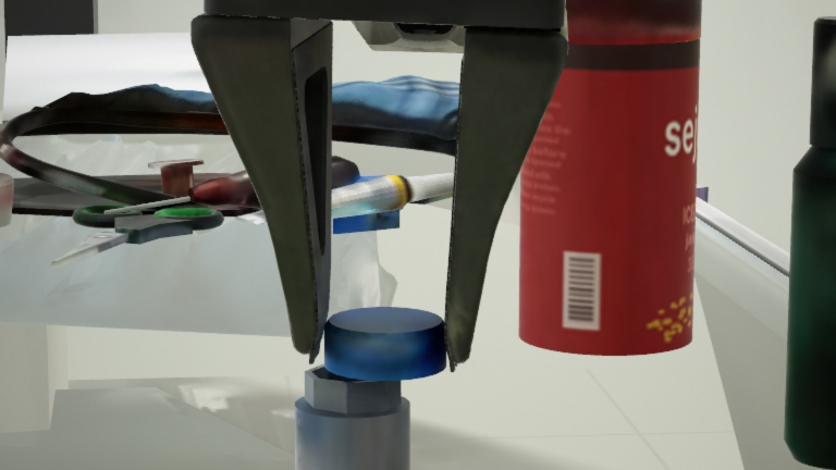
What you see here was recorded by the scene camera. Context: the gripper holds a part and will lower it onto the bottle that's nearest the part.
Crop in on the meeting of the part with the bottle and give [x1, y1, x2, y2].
[280, 180, 570, 470]
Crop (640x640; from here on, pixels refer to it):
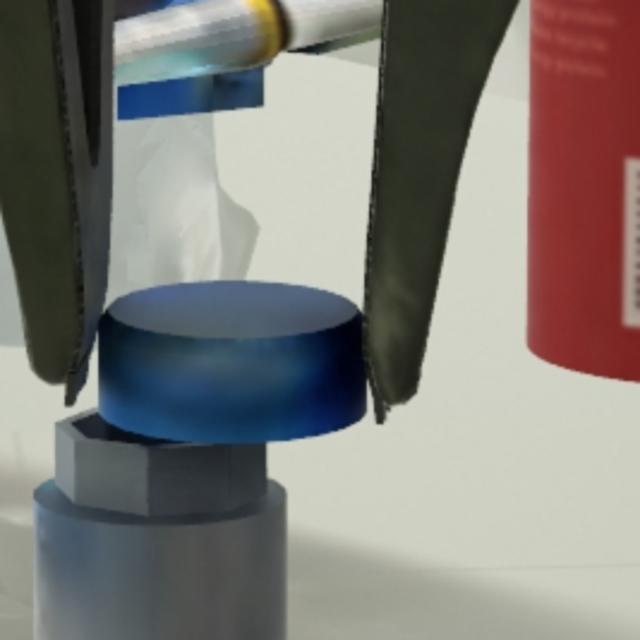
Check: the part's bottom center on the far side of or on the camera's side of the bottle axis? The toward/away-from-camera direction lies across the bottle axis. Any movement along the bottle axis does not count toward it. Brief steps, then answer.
Bottom at (232, 408), bottle at (159, 423)
Gap along the axis ≈ 3.1 mm
Pushed straight on, it lands at (232, 439)
Its miss has a component of 16.3 px towards the camera
Scale that way ≈ 2.43 px/mm
Offset = 16.3 / 2.43 = 6.7 mm
Answer: camera's side
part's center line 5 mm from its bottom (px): (232, 358)
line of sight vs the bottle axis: 76°
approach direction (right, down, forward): [0.00, 0.99, 0.17]
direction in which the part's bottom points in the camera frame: [-0.01, 0.98, 0.19]
